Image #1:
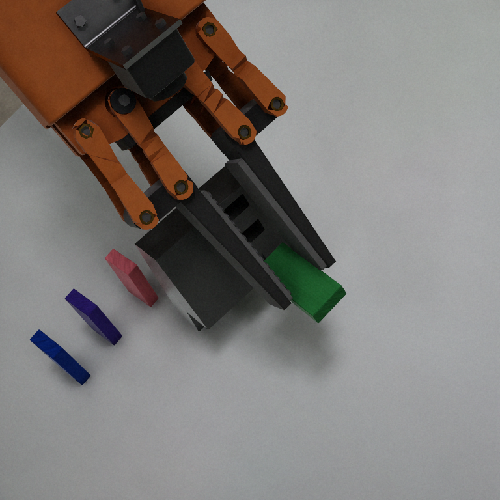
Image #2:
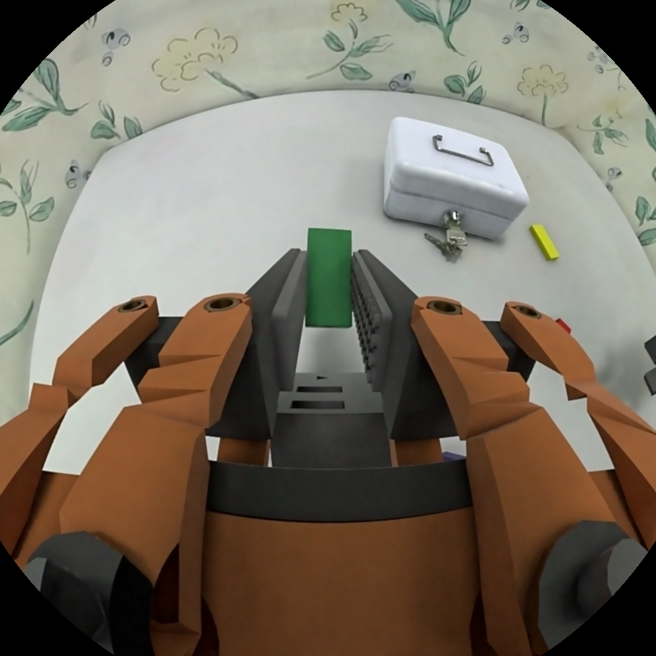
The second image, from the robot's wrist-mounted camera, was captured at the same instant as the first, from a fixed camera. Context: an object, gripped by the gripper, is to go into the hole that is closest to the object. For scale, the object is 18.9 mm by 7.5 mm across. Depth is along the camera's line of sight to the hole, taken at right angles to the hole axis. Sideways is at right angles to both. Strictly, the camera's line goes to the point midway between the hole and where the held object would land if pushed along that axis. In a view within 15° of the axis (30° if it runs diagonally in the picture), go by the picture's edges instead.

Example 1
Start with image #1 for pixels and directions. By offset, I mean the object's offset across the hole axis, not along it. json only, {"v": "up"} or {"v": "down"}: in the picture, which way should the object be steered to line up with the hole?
{"v": "up"}
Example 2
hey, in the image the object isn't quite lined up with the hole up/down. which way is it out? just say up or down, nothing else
down
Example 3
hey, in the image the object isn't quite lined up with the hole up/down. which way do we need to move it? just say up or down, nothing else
up
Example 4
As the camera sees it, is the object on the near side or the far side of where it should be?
the near side
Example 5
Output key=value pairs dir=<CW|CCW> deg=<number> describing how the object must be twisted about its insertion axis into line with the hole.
dir=CW deg=6
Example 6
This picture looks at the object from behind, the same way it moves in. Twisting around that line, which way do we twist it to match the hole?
Clockwise.
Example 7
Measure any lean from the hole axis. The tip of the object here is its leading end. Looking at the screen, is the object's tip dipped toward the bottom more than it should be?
No
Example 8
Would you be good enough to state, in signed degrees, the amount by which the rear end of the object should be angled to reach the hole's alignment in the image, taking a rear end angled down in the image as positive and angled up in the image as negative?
-5°
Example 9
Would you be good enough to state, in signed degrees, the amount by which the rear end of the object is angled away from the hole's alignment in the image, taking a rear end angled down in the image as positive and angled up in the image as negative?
+5°
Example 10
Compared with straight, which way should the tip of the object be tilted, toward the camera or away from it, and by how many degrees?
Away from the camera, 10°
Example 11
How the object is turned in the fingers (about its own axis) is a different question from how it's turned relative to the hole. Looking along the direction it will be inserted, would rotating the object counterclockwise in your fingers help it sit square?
No
